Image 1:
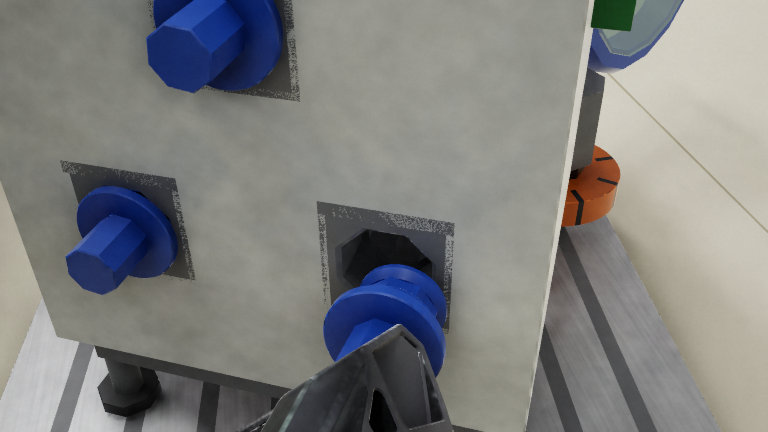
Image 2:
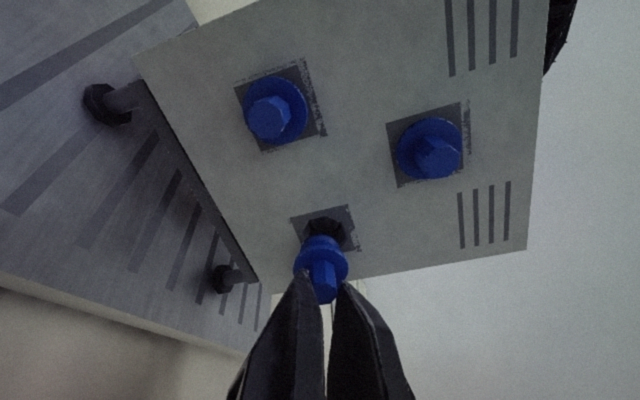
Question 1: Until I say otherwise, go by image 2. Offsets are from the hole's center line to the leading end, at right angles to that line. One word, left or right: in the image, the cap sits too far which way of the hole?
left
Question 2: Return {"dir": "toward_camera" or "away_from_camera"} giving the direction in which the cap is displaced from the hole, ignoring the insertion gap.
{"dir": "away_from_camera"}
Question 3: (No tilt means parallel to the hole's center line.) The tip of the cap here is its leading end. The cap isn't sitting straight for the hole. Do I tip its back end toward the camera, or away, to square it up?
Away
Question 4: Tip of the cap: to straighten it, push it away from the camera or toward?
Toward
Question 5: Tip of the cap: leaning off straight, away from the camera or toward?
Away
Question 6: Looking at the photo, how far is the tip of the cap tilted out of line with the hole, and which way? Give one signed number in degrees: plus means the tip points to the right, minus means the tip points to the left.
-5°
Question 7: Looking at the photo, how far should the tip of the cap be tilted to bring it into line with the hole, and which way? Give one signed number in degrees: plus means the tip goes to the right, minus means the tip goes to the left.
5°
